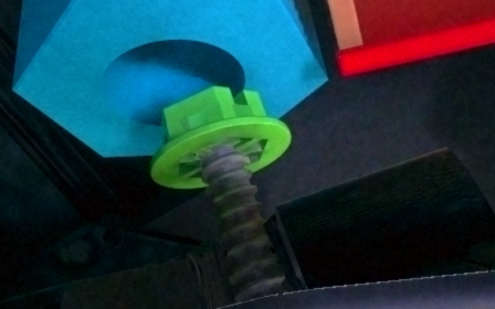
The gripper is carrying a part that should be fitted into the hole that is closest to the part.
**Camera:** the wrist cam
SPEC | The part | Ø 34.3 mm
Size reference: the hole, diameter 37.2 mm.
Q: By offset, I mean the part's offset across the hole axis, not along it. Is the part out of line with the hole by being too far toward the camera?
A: Yes
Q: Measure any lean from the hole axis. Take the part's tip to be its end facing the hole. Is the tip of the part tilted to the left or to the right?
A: The tip is tilted to the left.
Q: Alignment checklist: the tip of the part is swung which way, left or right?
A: left
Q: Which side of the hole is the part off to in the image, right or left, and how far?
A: Right, 8 mm
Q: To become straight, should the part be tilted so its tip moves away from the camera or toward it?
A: It should be tilted so its tip moves away from the camera.
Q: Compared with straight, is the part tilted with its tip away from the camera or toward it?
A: It's tilted with its tip toward the camera.
